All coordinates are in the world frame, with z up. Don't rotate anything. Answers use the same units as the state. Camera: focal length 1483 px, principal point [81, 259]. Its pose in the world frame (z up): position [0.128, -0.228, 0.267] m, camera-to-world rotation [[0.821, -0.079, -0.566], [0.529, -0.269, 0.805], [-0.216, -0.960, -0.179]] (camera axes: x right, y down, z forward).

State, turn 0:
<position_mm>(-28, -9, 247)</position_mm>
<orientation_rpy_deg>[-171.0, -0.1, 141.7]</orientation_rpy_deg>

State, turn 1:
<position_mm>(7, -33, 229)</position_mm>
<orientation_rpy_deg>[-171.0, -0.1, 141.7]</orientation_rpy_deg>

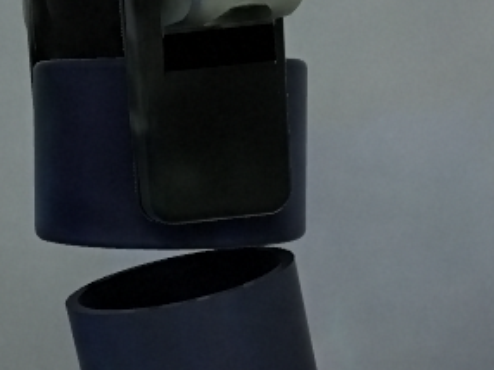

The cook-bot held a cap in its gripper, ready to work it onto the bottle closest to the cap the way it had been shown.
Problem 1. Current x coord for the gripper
7
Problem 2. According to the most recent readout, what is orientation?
[-171.0, -0.1, 141.7]
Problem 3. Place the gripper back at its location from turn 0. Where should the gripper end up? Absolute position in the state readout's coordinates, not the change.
(-28, -9, 247)
